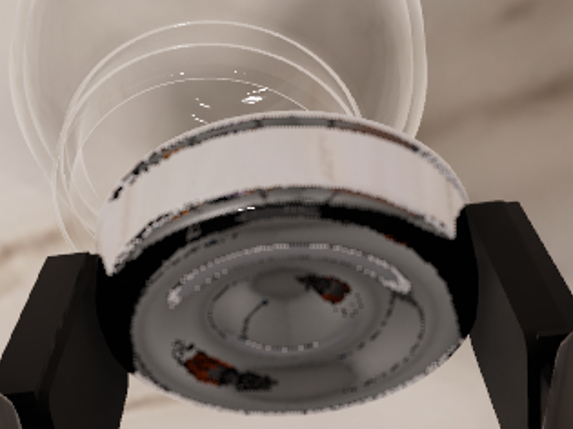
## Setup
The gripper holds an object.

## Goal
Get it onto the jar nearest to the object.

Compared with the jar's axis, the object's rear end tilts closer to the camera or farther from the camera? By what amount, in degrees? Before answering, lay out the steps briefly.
If it were straight, the object would be seen about 36° from end-on
It's seen about 51° from end-on
Its rear end leans 51 - 36 = 15° farther from the camera, so its leading end points closer to the camera
So: 15 degrees farther
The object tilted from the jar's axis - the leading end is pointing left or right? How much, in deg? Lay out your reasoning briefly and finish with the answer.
Leading end at (283, 244)
10 mm back along its center line: (287, 302)
If it were straight, that would be at (285, 289)
The difference has a component of 2.7 px right
At about 7.44 px/mm, that's 2.7 / 7.44 = 0.4 mm
Its rear end leans asin(0.4 / 10) = 2° that way, so its leading end points left
So: 2 degrees left
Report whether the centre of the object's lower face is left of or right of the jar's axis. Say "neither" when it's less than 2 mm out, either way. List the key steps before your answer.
Leading end at (283, 244), jar at (212, 210)
Gap along the axis ≈ 9.7 mm
Pushed straight on, it lands at (281, 205)
Its miss has a component of 69.8 px right
Scale that way ≈ 6.69 px/mm
Offset = 69.8 / 6.69 = 10.4 mm
So: Right
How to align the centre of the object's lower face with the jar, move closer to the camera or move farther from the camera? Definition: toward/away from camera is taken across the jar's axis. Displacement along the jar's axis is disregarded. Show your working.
Leading end at (283, 244), jar at (212, 210)
Gap along the axis ≈ 9.7 mm
Pushed straight on, it lands at (281, 205)
Its miss has a component of 5.1 px closer to the camera
Scale that way ≈ 5.53 px/mm
Offset = 5.1 / 5.53 = 0.9 mm
So: Farther
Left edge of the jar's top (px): (51, 209)
